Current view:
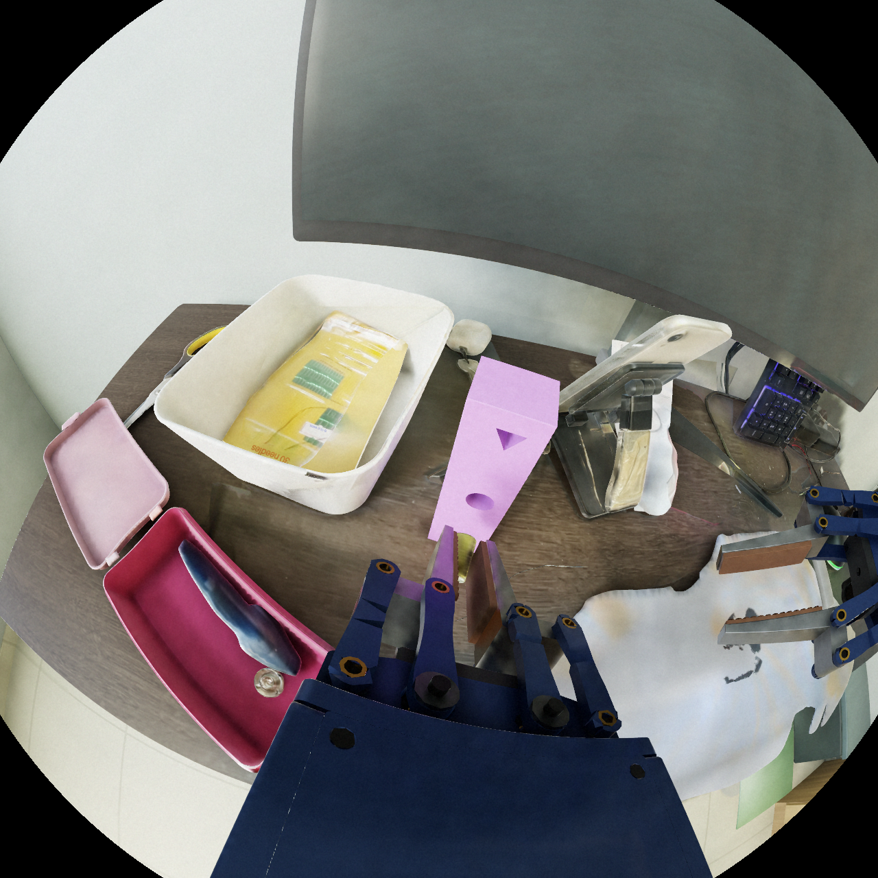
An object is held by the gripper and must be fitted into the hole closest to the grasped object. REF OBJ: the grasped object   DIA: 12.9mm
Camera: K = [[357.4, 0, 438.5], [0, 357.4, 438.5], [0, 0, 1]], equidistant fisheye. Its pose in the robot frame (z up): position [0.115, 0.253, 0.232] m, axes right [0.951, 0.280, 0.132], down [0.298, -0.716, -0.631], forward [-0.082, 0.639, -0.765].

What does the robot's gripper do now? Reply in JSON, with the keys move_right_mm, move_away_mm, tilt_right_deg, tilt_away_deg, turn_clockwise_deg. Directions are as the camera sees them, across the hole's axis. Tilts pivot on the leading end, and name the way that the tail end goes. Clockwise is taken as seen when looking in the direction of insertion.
{"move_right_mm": 2.8, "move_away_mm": 0.4, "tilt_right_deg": 0, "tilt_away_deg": -7, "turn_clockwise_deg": 0}
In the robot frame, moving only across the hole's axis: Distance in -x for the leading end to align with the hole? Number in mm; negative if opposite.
-2.8
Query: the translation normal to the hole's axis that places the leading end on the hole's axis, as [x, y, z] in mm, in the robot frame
[2.8, 0.0, -0.1]
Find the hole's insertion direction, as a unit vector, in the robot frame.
[0.00, 1.00, 0.00]
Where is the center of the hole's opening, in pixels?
(479, 502)
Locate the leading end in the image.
(464, 537)
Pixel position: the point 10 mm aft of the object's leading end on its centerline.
(459, 555)
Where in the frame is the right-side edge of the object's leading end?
(477, 540)
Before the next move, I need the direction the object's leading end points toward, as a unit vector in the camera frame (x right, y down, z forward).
[0.28, -0.79, 0.55]
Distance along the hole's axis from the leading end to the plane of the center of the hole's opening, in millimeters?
23.0 mm
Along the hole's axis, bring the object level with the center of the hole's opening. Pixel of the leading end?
(475, 500)
